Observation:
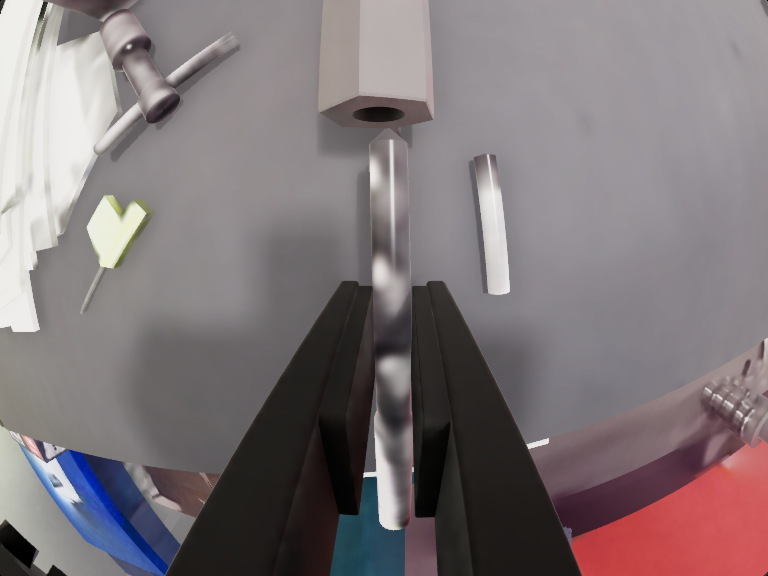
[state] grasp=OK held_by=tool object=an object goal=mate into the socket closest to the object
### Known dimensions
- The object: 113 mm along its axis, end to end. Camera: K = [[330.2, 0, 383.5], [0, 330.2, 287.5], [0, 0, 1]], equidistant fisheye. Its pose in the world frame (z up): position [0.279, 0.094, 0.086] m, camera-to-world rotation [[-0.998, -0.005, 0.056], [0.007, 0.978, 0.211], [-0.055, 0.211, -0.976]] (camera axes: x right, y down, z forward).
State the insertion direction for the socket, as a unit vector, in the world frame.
[0.00, -1.00, 0.00]
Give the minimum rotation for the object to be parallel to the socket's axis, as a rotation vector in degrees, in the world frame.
[0, 0, -1]
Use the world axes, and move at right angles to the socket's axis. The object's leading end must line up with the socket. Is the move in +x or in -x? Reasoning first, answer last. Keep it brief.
Move right ≈ -2.0 mm, along [-1.00, 0.00, -0.06]
Move away from the camera ≈ 1.6 mm, along [0.06, 0.00, -1.00]
x: -2.0 × -1.0 + 1.6 × 0.06 = 2.1 mm
Answer: +x
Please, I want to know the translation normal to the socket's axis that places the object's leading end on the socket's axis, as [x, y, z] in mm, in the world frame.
[2.1, 0.0, -1.5]
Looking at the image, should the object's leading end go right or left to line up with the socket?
Left
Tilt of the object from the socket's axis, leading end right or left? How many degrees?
Left, 1°
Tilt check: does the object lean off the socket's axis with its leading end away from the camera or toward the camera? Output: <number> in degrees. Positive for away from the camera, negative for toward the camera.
0
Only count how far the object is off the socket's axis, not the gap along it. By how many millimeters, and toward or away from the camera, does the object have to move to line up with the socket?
1.6 mm away from the camera.
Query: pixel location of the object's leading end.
x=387, y=128
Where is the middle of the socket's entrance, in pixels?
x=378, y=114
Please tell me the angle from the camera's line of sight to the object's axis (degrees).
74°
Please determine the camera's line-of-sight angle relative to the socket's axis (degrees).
72°
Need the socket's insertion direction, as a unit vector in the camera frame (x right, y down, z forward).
[-0.01, -0.98, -0.21]
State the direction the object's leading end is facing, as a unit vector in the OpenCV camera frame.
[-0.02, -0.98, -0.21]
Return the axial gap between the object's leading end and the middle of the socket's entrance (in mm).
3.7 mm
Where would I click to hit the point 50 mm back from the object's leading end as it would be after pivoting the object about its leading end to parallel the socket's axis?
x=389, y=354
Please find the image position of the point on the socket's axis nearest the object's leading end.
x=378, y=130
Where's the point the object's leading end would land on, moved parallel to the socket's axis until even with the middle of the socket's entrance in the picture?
x=387, y=112
